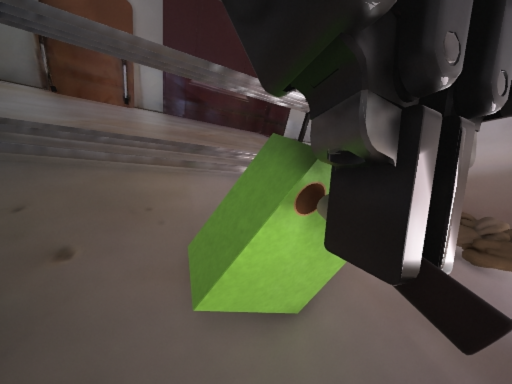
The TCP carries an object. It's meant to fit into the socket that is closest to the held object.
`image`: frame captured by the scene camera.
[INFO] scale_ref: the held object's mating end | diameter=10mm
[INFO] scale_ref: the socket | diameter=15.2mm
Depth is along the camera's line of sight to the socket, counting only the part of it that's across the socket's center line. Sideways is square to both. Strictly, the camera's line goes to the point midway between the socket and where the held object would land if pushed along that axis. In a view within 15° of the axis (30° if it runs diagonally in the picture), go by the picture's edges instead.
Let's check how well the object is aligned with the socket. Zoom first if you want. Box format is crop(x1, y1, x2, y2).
crop(260, 150, 360, 250)
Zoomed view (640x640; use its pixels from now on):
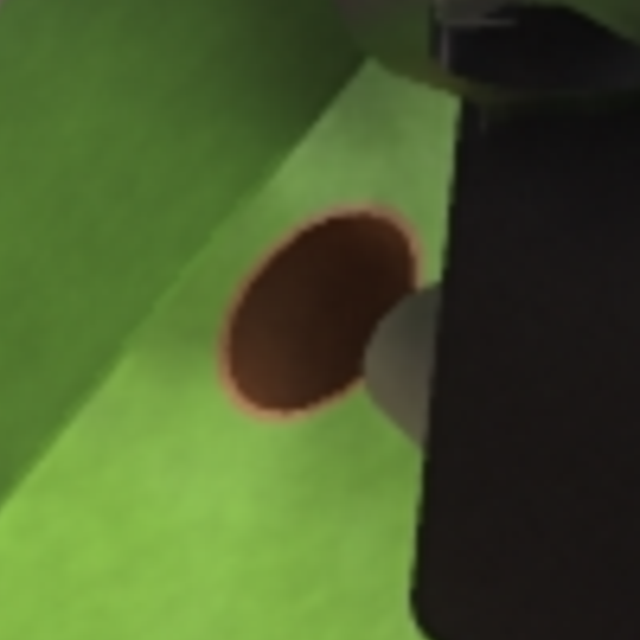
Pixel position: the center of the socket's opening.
(323, 316)
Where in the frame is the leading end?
(428, 343)
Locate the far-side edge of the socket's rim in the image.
(381, 356)
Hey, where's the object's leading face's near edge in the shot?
(383, 309)
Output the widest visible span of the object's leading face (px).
165 px
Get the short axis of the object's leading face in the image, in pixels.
106 px
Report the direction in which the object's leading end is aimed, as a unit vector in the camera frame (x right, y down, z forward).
[-0.27, -0.48, 0.84]
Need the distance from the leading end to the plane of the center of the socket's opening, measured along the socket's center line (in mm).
6.8 mm
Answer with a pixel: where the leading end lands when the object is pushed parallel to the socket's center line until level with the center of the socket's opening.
(354, 292)
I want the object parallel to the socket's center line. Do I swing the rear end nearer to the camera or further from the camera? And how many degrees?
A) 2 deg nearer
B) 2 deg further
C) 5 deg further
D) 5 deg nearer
C
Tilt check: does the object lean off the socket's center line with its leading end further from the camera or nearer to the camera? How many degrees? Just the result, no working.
Further, 5 deg
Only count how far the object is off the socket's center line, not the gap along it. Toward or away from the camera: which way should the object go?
Toward the camera
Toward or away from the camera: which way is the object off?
Away from the camera
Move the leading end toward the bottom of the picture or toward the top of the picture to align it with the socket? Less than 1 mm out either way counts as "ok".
Down
